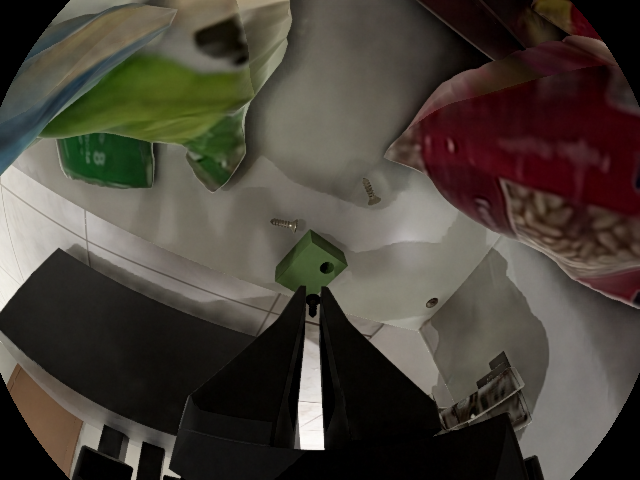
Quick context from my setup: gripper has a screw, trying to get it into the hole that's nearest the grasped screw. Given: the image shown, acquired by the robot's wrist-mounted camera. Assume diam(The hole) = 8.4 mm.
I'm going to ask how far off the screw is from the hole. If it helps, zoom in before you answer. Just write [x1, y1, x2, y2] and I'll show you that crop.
[260, 240, 360, 340]
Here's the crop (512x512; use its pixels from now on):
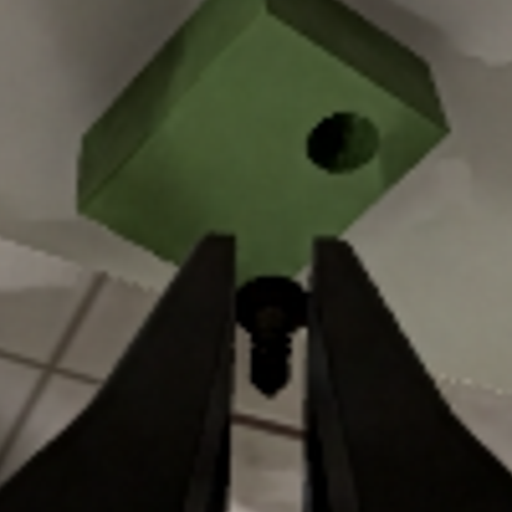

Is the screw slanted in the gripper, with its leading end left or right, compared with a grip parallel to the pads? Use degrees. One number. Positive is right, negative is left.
0

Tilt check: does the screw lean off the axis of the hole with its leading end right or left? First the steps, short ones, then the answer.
Leading end at (272,303)
10 mm back along its center line: (269,376)
If it were straight, that would be at (281,381)
The difference has a component of 10.4 px left
At about 11.31 px/mm, that's 10.4 / 11.31 = 0.9 mm
Its rear end leans asin(0.9 / 10) = 5° that way, so its leading end points right
=> Right

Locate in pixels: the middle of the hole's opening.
(343,143)

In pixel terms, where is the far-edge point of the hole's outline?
(347,172)

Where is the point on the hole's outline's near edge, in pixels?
(339,113)

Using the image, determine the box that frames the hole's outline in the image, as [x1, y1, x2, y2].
[305, 112, 380, 173]

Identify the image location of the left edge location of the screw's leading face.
(232,306)

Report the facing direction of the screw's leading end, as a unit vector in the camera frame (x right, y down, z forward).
[0.00, -0.45, 0.89]

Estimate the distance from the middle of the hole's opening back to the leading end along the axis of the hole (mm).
24.9
